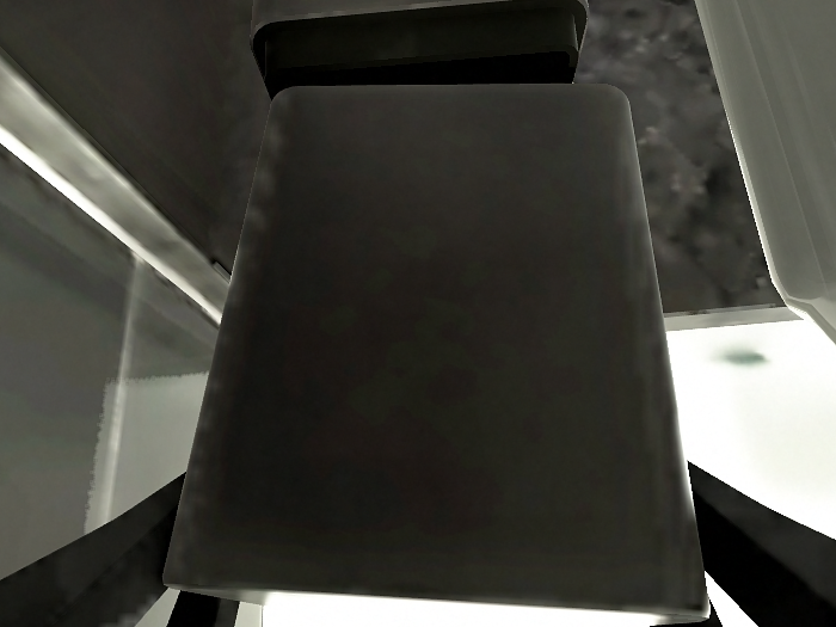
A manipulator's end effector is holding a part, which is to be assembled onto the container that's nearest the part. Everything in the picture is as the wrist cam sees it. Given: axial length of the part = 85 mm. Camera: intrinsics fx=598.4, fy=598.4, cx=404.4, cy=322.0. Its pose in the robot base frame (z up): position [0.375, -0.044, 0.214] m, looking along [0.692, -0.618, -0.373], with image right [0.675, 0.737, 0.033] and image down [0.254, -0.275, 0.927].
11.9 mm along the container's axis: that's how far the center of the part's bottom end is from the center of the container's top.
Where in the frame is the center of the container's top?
[425, 155]

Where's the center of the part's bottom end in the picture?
[445, 201]

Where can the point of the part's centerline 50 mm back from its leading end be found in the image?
[438, 408]

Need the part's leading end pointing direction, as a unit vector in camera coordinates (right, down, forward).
[0.06, -0.88, 0.46]

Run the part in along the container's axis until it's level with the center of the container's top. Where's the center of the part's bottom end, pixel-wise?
[442, 158]

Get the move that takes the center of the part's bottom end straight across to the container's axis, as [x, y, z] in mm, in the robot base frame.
[-3.6, -2.3, 0.0]

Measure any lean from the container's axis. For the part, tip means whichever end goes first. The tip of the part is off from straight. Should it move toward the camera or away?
toward

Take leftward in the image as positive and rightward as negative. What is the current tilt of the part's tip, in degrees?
-5°

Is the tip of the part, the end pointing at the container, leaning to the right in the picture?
Yes

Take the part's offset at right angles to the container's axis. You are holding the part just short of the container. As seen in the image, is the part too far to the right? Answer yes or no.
Yes

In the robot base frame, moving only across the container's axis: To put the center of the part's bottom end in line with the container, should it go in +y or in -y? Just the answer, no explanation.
-y

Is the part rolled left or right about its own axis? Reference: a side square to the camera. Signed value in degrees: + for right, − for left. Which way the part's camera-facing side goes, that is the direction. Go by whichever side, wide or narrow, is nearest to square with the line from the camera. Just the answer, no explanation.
-1

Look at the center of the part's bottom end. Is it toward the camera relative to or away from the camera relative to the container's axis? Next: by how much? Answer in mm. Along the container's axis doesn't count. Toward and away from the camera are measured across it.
Away, 1.4 mm

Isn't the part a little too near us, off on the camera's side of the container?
No

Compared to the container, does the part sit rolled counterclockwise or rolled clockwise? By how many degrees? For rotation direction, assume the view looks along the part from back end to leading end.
0°
